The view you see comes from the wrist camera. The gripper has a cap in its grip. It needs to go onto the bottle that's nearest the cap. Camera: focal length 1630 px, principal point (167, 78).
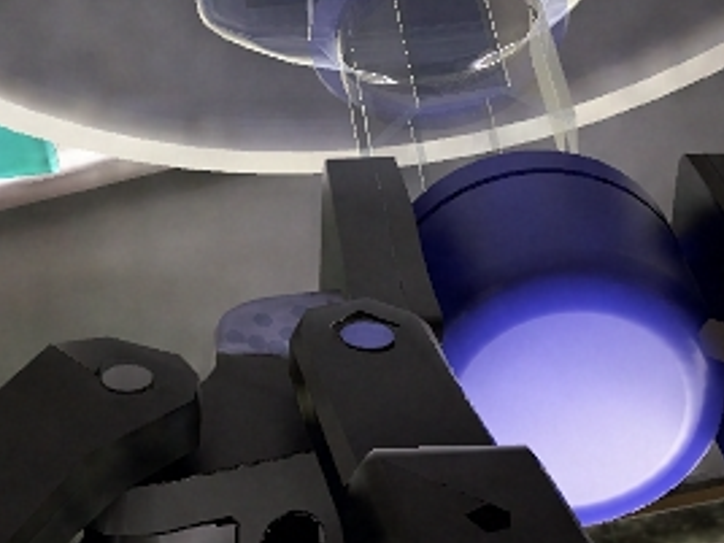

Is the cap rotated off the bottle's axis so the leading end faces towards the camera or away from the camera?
Away

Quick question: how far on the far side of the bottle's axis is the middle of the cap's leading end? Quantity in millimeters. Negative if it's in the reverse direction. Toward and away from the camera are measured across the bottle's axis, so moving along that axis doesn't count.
-2

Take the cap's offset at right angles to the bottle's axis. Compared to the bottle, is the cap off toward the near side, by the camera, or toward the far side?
Toward the near side, 2 mm.

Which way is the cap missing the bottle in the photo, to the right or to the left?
It's missing it to the right.

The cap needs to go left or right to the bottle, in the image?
Left

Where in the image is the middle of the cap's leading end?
(526, 283)

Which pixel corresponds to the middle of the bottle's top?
(469, 162)

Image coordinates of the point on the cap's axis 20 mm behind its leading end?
(563, 395)

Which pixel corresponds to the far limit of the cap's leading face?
(558, 403)

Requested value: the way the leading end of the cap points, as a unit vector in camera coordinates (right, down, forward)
[0.03, -0.41, 0.91]

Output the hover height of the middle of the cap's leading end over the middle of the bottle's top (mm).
19 mm

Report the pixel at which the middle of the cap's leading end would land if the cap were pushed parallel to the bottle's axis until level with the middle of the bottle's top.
(492, 148)
